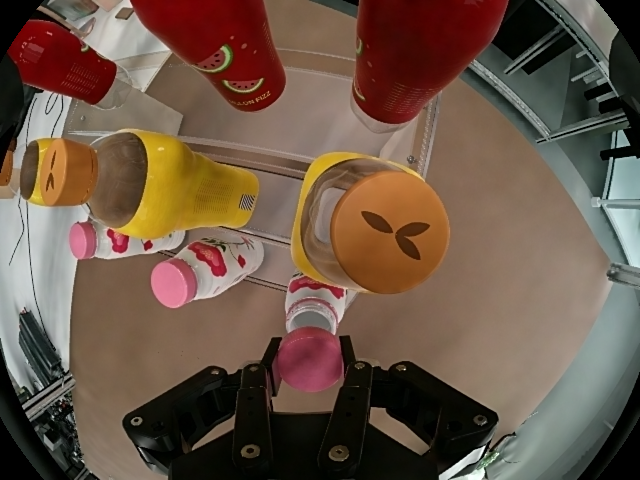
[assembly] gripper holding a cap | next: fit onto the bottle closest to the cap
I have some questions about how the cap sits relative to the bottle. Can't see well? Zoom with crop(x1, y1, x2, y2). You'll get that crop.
crop(270, 290, 380, 400)
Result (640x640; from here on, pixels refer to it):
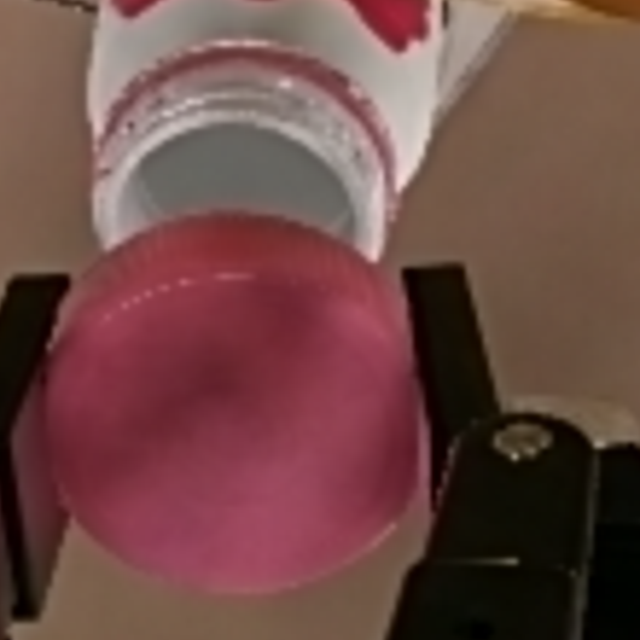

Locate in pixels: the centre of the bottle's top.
(234, 234)

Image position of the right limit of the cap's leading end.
(429, 414)

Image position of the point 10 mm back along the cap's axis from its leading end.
(232, 433)

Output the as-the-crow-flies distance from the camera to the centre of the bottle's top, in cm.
18.7 cm

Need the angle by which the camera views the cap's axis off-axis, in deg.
27.4°

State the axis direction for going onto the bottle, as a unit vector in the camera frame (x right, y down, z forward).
[0.05, -0.10, 0.99]

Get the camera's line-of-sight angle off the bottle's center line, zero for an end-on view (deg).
26.8°

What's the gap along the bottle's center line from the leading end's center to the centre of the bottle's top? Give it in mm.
33 mm

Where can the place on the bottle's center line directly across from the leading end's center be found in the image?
(209, 370)

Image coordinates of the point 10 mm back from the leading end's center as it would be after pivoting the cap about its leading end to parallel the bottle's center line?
(229, 441)

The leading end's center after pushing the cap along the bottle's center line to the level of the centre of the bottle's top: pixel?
(257, 250)

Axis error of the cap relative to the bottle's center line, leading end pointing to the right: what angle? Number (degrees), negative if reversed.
-1.1

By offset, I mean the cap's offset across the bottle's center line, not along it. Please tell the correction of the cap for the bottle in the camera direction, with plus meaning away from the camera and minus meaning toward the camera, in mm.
-2 mm

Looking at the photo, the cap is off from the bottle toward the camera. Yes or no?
No

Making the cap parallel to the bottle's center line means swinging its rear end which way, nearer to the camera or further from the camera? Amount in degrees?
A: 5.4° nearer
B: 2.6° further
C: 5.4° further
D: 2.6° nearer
C
